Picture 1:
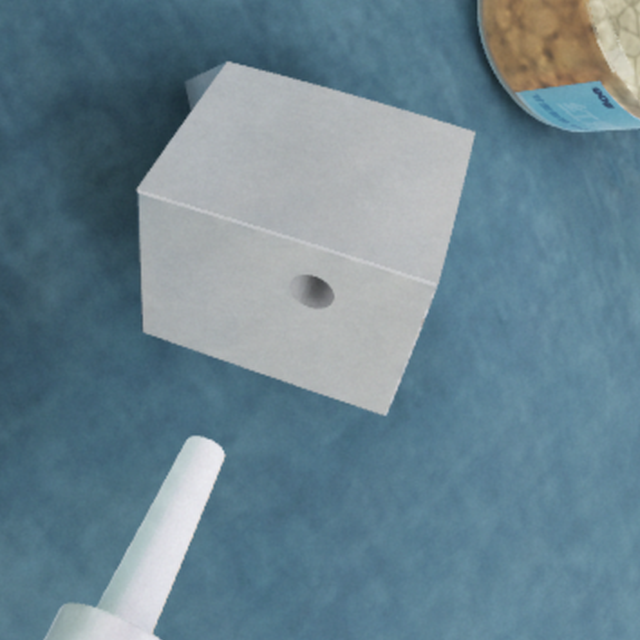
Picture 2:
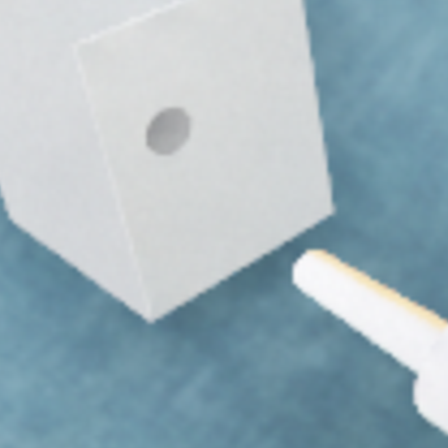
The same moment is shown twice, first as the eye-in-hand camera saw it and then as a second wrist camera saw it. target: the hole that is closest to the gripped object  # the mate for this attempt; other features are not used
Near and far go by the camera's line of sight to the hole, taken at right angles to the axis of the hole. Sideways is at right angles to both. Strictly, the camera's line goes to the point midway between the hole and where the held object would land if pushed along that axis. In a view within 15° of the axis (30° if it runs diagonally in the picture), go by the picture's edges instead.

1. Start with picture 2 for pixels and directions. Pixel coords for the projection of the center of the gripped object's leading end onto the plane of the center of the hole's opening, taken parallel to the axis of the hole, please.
(149, 168)
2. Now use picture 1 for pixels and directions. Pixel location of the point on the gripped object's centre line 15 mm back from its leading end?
(164, 536)
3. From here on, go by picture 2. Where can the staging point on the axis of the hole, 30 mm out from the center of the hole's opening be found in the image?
(291, 204)
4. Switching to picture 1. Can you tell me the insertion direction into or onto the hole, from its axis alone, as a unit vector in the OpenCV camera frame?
[0.38, -0.70, 0.61]
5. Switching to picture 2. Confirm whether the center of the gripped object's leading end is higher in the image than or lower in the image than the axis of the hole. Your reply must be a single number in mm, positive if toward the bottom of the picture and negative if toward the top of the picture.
6.6
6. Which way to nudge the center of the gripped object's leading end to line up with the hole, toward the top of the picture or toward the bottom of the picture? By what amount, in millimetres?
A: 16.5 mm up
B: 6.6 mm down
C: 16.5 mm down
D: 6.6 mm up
D
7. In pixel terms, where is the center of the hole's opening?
(169, 131)
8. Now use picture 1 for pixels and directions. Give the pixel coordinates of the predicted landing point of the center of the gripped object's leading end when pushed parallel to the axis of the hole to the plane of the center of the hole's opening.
(290, 265)
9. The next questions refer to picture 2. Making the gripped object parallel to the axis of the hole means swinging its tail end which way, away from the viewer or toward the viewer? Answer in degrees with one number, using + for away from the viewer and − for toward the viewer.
1
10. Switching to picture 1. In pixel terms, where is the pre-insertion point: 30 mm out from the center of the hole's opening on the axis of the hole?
(253, 428)
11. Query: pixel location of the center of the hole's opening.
(311, 292)
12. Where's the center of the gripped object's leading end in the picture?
(205, 448)
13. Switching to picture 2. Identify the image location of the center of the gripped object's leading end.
(309, 268)
